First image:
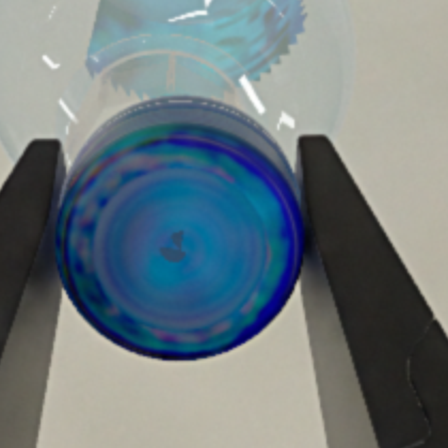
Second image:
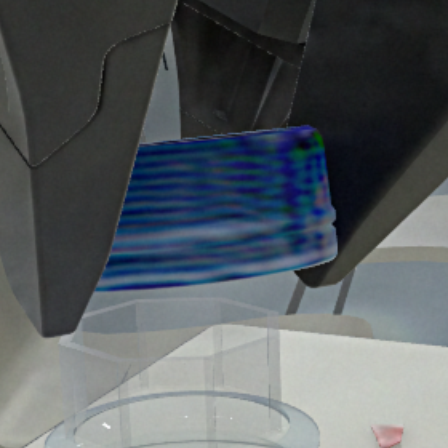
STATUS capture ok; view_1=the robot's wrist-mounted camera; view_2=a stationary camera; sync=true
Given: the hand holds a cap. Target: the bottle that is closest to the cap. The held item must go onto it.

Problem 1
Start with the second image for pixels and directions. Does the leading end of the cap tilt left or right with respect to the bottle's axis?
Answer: Right
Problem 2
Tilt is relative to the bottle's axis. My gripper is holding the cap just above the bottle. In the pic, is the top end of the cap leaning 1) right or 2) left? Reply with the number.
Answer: 2
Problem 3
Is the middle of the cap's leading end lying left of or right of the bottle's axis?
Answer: Right
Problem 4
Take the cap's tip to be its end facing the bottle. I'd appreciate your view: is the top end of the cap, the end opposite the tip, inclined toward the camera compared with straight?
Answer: No
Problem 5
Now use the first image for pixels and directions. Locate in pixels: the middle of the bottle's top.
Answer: (157, 170)
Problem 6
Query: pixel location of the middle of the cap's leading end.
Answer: (181, 207)
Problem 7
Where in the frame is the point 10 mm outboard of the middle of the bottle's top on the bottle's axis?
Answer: (155, 206)
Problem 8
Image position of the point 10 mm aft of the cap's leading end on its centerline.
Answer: (180, 233)
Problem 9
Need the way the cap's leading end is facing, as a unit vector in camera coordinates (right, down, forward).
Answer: [-0.04, -0.20, 0.98]
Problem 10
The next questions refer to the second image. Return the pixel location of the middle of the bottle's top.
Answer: (171, 327)
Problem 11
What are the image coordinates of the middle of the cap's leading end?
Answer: (202, 271)
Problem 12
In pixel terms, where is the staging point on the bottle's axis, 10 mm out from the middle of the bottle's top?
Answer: (167, 246)
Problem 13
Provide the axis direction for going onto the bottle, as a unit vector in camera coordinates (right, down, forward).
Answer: [0.02, 0.95, 0.30]
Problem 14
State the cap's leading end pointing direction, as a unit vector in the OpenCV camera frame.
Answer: [0.11, 0.98, 0.14]
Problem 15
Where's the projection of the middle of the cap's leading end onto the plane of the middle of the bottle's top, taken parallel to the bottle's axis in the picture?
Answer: (205, 326)
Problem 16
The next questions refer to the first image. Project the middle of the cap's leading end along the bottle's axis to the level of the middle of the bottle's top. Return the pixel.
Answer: (182, 182)
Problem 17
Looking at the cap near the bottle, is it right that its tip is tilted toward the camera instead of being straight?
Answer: No
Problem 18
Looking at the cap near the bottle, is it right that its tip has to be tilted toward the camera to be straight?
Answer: Yes
